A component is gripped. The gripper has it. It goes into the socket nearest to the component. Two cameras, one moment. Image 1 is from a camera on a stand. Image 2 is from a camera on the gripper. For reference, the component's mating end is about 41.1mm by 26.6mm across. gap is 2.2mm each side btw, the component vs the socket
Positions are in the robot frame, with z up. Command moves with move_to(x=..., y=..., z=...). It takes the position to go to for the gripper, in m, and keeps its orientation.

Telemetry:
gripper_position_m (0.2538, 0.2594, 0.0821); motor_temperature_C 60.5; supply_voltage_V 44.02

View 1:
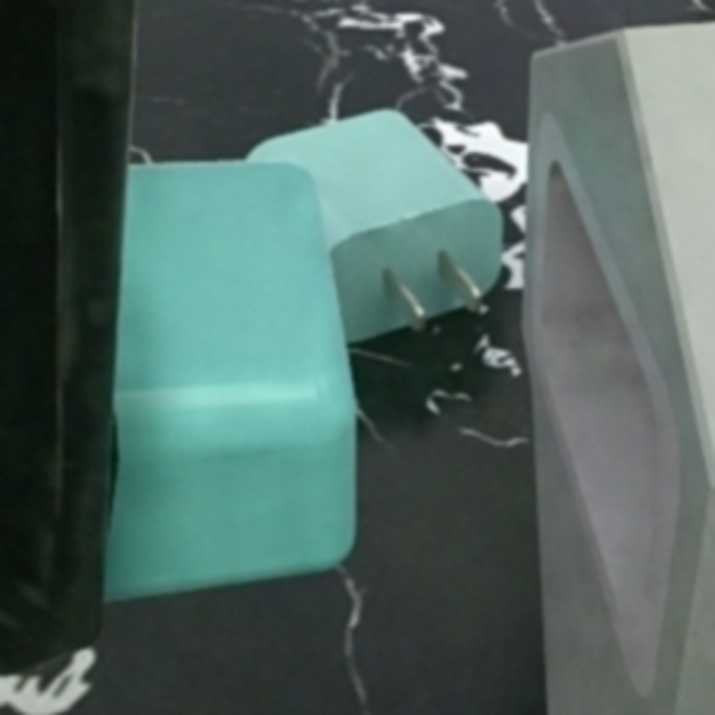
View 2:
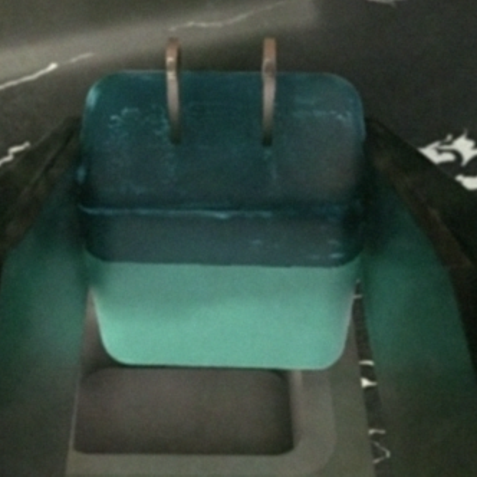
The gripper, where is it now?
(0.2538, 0.2594, 0.0821)
